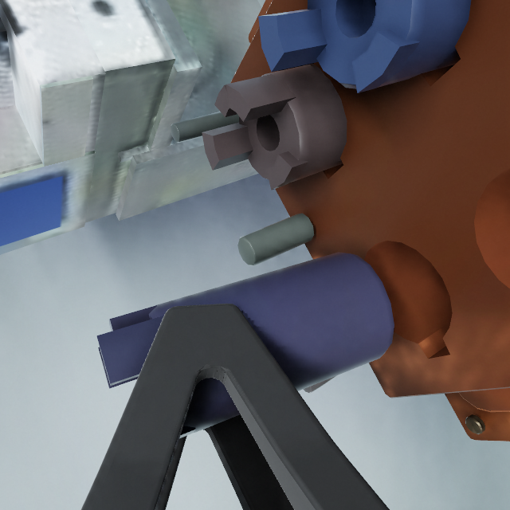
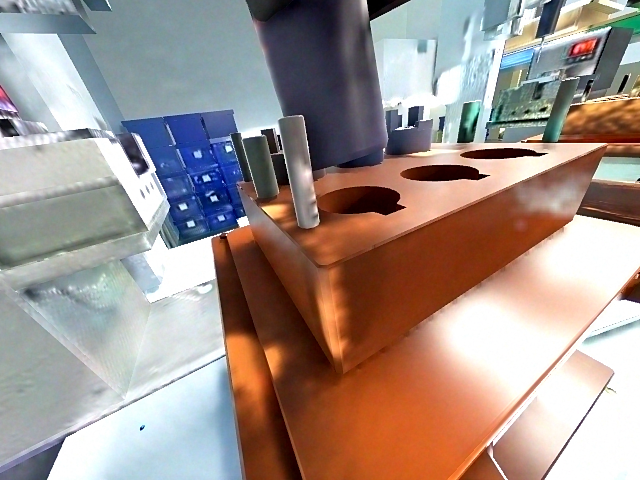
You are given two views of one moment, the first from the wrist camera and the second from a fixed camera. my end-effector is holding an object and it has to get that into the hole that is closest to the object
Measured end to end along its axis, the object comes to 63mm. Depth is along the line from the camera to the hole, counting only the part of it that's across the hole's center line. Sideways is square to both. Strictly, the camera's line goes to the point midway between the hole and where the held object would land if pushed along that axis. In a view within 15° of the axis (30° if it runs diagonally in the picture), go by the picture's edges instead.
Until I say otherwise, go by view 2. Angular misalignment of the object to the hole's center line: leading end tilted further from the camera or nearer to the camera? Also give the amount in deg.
4 degrees nearer
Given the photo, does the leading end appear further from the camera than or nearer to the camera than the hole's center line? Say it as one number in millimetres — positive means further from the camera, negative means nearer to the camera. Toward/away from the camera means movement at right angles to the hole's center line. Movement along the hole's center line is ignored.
3.0
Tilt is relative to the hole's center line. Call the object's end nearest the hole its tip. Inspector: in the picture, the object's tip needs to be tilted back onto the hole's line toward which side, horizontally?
Left
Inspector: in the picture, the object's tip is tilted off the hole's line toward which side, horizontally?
Right
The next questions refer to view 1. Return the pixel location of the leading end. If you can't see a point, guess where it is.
(357, 304)
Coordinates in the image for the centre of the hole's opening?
(407, 299)
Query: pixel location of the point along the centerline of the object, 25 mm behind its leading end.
(270, 334)
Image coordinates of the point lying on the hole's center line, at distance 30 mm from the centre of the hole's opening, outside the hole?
(322, 351)
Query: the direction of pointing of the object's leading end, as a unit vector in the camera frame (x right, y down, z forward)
[0.90, -0.25, 0.36]
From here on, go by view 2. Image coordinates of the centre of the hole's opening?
(360, 199)
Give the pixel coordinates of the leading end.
(343, 159)
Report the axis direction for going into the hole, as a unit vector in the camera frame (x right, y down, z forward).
[0.14, 0.87, 0.48]
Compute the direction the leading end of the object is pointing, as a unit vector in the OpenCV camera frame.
[0.29, 0.88, 0.38]
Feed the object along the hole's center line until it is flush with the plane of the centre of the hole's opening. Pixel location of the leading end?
(346, 197)
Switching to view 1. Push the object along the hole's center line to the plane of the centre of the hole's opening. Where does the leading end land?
(392, 284)
